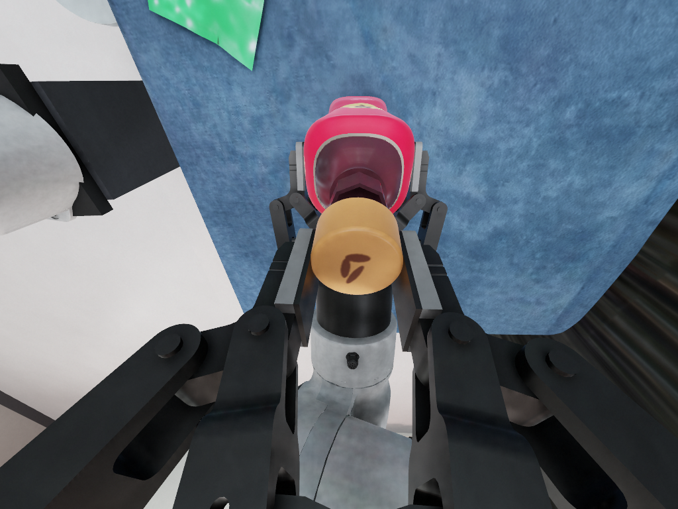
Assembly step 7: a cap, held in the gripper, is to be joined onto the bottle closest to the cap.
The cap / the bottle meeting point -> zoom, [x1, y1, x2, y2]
[260, 170, 410, 320]
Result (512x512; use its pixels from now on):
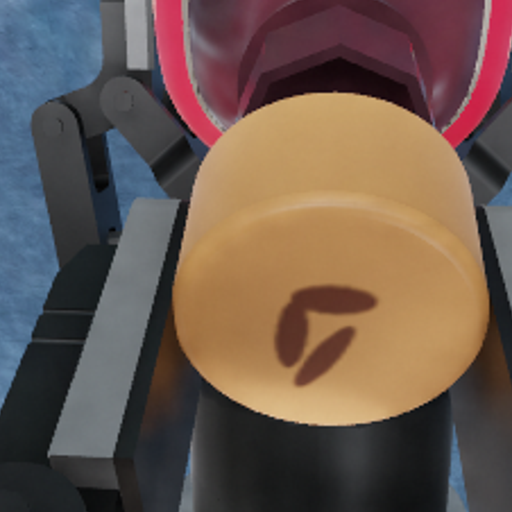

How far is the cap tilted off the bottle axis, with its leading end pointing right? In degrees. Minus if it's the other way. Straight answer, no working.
1

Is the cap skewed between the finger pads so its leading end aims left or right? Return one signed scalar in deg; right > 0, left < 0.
1

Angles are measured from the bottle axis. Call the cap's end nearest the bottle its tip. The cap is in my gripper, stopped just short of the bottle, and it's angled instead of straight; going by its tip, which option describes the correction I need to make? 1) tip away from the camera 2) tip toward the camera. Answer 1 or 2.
1

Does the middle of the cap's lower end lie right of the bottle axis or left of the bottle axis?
Left

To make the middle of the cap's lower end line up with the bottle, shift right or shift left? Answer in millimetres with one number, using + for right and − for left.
0.6

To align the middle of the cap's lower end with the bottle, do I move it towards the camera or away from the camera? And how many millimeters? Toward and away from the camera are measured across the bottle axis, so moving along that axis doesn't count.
Towards, 2.1 mm

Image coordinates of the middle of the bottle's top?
(335, 146)

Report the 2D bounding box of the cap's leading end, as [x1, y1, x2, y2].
[192, 91, 471, 315]

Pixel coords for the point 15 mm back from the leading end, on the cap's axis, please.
(328, 309)

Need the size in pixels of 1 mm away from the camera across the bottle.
7.5

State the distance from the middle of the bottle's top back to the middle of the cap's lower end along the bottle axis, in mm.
12.7 mm

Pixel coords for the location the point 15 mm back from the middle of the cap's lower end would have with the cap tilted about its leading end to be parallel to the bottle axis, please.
(330, 297)

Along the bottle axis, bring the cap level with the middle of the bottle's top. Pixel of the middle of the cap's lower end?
(329, 161)

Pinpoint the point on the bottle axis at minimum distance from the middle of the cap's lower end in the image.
(335, 199)
